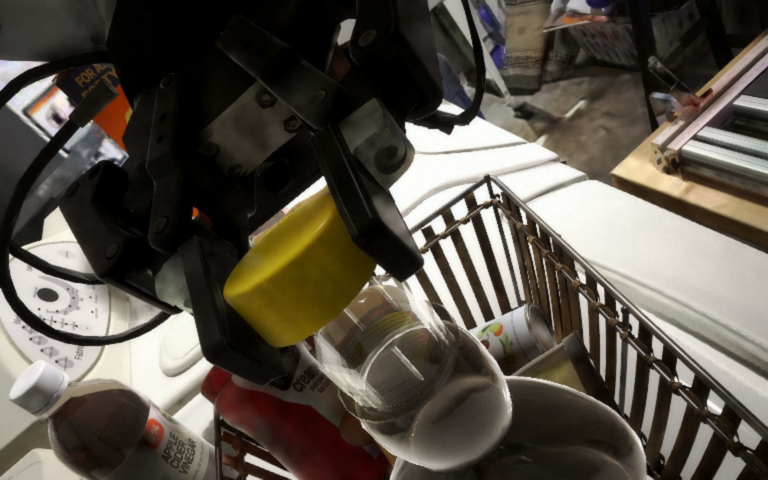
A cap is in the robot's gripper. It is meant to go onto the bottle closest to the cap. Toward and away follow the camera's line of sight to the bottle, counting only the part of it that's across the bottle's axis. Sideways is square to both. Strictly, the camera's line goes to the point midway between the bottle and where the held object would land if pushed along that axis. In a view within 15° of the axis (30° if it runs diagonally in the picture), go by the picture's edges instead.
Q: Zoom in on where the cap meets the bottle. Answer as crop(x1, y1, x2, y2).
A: crop(210, 180, 460, 430)
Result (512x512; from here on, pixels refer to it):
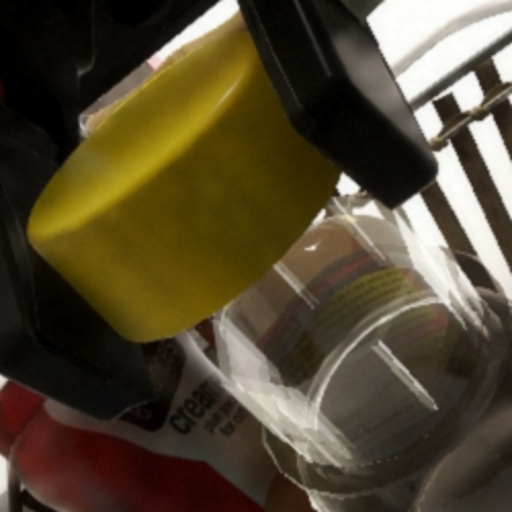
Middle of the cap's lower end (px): (232, 229)
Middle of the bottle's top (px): (312, 289)
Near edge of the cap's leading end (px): (271, 270)
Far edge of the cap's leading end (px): (201, 196)
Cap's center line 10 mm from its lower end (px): (175, 167)
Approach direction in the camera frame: [0.53, 0.65, 0.55]
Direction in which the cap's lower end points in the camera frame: [0.61, 0.72, 0.33]
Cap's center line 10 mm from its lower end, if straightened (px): (179, 174)
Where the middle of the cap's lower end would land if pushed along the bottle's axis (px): (276, 274)
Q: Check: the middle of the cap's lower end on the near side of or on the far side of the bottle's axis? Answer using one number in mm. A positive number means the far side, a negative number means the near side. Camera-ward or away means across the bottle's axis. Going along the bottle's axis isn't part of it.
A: +7
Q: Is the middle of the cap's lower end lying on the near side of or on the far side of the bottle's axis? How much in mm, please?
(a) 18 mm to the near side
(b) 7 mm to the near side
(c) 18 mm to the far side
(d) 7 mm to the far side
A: d
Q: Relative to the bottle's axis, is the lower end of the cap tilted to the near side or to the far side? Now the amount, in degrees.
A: 14° to the near side
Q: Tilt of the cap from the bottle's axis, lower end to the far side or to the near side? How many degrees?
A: 14° to the near side
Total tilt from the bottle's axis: 14°
